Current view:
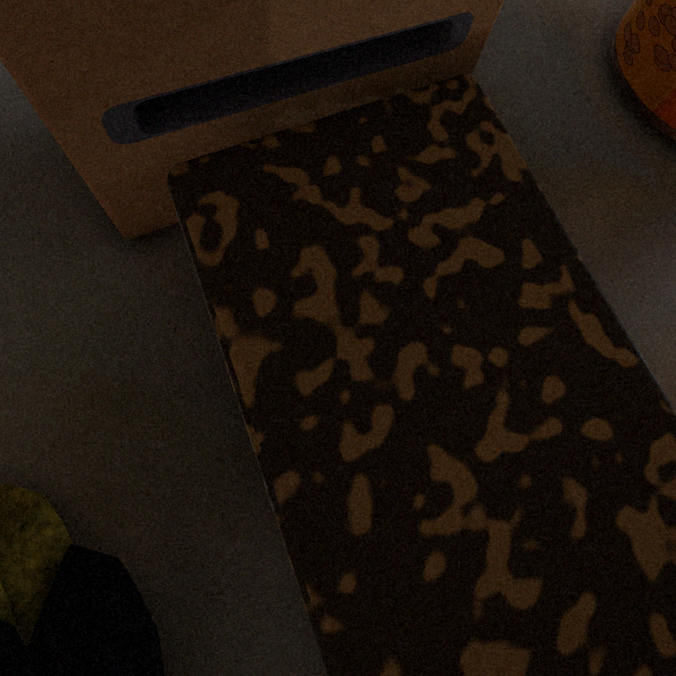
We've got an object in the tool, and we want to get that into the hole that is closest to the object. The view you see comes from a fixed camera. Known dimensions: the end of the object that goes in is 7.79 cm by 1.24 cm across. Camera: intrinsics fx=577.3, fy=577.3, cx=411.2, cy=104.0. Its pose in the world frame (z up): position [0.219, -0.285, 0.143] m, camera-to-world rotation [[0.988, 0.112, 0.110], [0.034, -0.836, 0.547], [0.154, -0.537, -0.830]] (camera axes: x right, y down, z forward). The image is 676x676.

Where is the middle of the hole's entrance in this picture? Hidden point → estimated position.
(309, 73)

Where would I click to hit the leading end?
(332, 119)

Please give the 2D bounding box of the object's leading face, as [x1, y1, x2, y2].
[164, 67, 471, 181]

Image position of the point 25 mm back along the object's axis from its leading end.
(376, 212)

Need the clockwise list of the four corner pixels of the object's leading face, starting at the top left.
(164, 161), (471, 67), (458, 88), (170, 181)

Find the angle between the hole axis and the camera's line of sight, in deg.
57 degrees

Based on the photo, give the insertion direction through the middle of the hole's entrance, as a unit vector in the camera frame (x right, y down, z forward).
[-0.43, -0.79, 0.43]

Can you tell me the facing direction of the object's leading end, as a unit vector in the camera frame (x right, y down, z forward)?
[-0.44, -0.82, 0.36]

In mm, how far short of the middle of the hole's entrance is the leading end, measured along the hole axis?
11.9 mm

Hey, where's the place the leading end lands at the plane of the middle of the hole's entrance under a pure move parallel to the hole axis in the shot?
(315, 81)

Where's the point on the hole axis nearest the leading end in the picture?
(327, 112)

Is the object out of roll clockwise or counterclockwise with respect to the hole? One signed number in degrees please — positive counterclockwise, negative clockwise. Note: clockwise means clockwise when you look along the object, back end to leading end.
-2

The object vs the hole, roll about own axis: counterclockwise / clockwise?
clockwise

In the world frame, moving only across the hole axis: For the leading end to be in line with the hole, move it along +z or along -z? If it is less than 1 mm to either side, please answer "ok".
+z

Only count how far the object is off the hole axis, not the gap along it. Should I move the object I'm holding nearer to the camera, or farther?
I should move it nearer.

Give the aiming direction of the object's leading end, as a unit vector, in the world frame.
[-0.48, 0.87, 0.08]

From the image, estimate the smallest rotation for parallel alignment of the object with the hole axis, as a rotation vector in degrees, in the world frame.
[-4, -2, -1]
